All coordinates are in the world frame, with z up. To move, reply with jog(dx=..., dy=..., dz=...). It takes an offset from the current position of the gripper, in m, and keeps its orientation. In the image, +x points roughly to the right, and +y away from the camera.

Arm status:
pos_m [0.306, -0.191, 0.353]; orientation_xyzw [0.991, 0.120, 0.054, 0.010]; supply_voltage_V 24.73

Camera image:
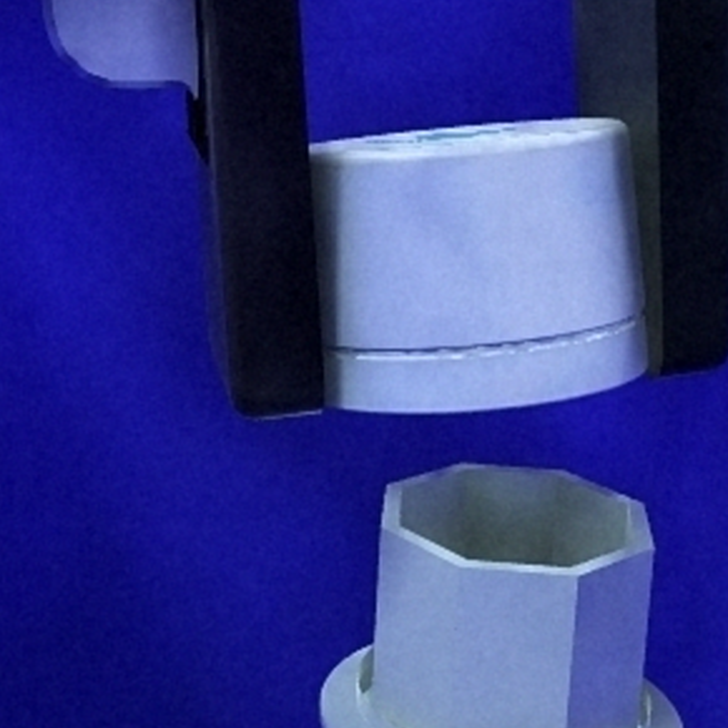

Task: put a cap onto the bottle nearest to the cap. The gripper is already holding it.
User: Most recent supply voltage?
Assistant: 24.73 V
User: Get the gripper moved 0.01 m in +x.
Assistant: jog(dx=0.010, dy=0.000, dz=0.000)
